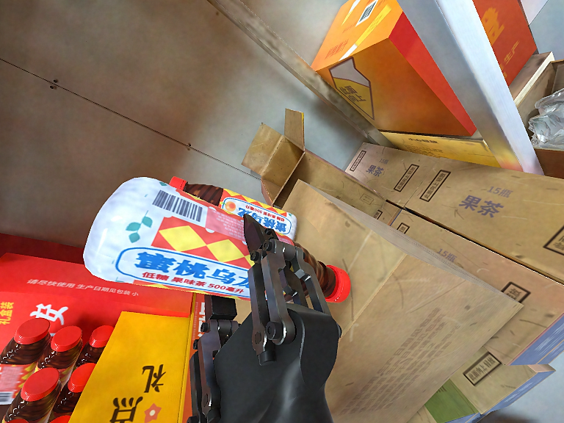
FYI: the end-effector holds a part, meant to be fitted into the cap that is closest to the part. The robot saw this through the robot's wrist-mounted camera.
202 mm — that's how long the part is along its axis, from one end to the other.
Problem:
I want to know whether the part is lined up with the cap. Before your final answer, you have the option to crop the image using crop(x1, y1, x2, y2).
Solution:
crop(200, 190, 360, 350)
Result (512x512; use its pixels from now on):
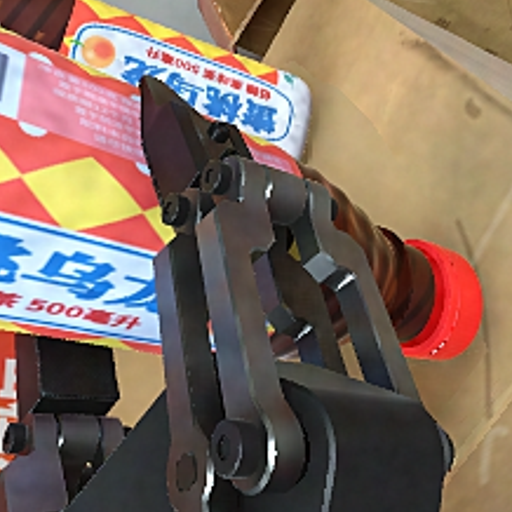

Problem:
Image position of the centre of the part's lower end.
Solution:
(397, 292)

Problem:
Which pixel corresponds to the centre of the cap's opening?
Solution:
(408, 295)

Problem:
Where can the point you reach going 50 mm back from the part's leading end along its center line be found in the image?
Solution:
(287, 260)

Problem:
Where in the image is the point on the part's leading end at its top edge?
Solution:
(406, 244)

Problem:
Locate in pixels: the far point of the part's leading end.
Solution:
(365, 284)

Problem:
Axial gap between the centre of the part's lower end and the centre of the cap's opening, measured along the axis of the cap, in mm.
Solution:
5.4 mm

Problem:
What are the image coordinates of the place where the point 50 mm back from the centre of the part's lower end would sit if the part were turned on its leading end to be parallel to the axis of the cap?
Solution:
(282, 264)

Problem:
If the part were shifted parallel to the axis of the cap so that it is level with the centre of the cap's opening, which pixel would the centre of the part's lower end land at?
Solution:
(408, 295)

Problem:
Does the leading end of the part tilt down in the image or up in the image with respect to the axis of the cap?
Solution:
Down

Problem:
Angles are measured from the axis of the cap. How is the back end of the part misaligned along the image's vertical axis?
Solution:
Tilted up

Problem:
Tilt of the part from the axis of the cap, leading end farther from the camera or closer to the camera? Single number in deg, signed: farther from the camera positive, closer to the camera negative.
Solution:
2.5

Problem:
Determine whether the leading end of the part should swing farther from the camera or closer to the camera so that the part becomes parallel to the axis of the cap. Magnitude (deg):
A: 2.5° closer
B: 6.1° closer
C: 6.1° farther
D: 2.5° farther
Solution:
A
